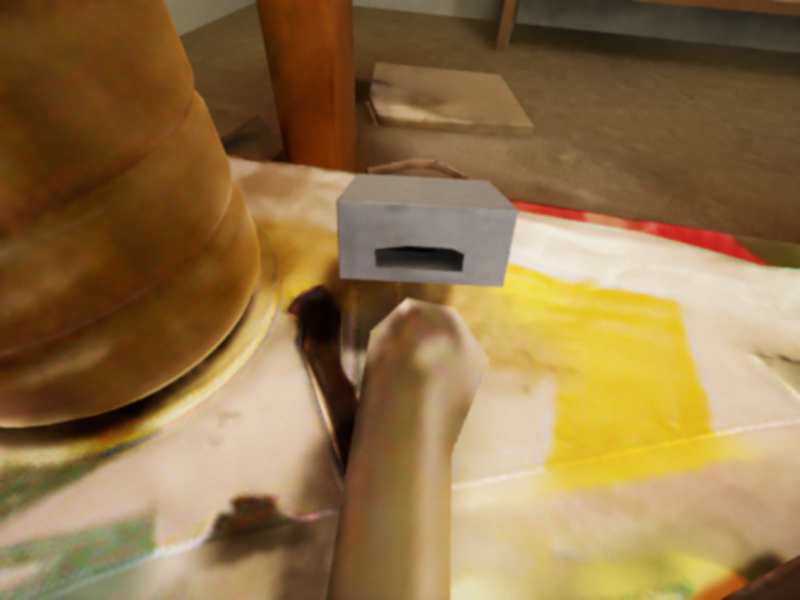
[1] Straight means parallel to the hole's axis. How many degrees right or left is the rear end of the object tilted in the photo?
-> 4° left.
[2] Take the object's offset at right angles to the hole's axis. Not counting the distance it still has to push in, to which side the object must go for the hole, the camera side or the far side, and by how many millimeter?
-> To the far side, 0.8 mm.
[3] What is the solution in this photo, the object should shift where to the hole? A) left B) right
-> A
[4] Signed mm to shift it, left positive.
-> 0.9 mm
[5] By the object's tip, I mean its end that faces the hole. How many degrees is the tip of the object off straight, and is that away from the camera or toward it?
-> 19°, toward the camera
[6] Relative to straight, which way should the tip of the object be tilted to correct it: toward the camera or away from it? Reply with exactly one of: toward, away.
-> away
